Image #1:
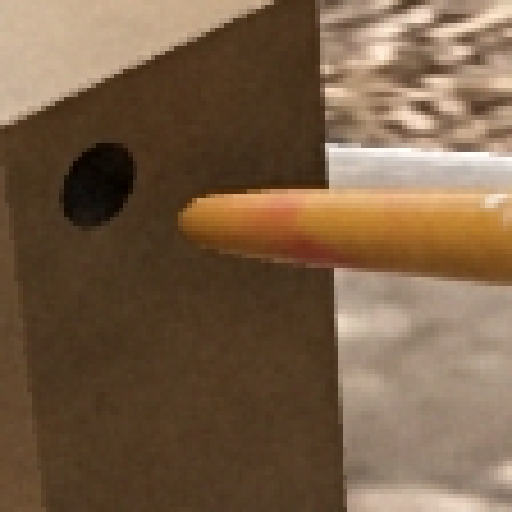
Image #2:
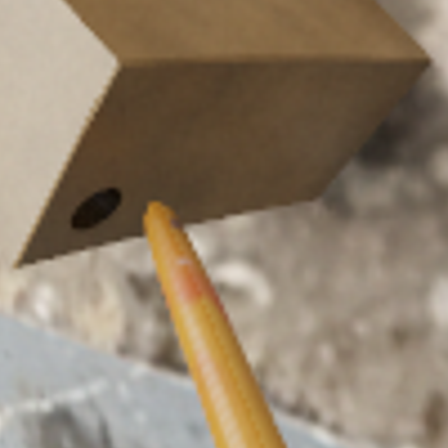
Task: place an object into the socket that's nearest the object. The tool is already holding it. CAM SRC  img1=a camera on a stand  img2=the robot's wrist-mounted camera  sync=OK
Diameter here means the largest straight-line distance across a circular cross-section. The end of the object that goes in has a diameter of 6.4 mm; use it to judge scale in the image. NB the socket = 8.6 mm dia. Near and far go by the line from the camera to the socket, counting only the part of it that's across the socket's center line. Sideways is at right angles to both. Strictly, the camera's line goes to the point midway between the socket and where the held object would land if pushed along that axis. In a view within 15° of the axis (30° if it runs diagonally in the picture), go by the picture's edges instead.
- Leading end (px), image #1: (187, 221)
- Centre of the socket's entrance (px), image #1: (98, 185)
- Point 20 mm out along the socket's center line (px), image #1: (238, 269)
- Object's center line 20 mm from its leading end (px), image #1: (322, 228)
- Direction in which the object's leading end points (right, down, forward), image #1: [-0.63, -0.05, 0.78]
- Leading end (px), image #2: (154, 206)
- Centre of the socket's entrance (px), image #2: (96, 209)
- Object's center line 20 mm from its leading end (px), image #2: (197, 312)
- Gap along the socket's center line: 0.57 cm
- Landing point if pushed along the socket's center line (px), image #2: (132, 178)
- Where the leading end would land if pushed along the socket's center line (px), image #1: (148, 198)
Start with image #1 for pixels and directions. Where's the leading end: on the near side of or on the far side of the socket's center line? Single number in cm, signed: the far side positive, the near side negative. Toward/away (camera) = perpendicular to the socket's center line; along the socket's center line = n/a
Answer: 0.66
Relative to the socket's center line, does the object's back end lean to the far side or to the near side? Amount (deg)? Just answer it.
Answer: Near side, 14°
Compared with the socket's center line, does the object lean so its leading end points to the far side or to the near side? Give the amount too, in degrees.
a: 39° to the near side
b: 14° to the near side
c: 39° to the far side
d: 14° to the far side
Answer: d
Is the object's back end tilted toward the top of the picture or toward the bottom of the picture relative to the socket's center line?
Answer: Up
